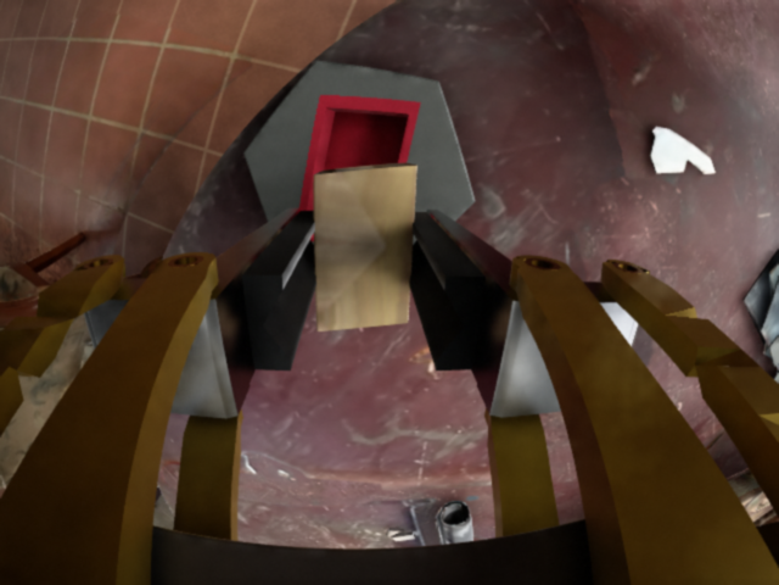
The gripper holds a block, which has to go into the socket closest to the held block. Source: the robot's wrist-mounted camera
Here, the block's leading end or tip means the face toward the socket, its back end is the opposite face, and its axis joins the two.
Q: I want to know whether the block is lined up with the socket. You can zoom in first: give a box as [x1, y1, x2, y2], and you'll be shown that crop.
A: [200, 100, 560, 460]
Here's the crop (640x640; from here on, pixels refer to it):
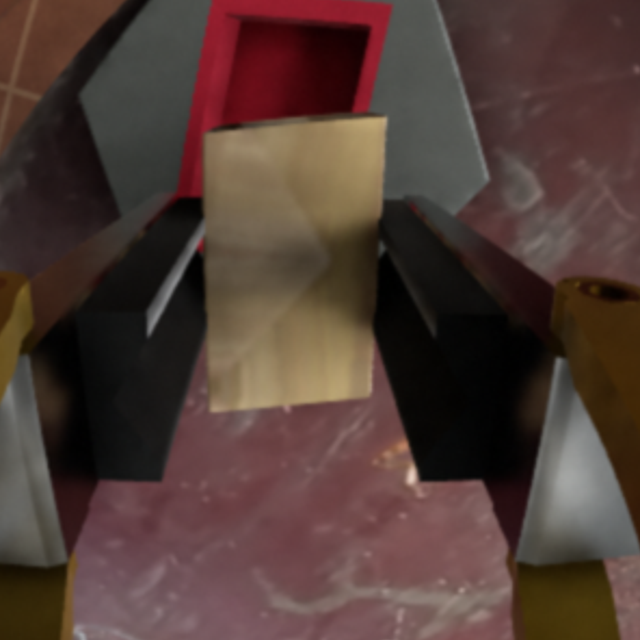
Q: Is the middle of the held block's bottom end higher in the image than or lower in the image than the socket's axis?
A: Lower
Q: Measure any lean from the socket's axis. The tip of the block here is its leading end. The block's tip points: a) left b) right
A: a
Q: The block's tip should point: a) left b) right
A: b
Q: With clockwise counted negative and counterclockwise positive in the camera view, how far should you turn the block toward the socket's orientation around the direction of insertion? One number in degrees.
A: -10.2°
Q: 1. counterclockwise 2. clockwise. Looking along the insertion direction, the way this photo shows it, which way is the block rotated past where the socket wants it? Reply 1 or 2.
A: 1
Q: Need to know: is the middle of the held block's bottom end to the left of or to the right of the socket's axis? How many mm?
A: 8.7 mm right
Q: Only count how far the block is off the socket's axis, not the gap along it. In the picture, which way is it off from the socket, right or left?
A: right
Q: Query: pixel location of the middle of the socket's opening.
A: (273, 128)
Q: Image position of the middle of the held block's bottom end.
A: (290, 236)
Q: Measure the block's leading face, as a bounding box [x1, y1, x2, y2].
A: [219, 111, 367, 354]
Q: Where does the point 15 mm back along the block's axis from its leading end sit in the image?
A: (290, 253)
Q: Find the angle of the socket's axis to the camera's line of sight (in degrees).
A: 12.0
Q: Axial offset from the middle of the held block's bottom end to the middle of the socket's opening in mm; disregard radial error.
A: Can't tell exactly when looking along the axis: about 14 to 32 mm. A side view would settle it.
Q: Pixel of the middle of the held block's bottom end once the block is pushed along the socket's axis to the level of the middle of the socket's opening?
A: (309, 214)
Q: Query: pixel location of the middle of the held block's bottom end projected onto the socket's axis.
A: (247, 135)
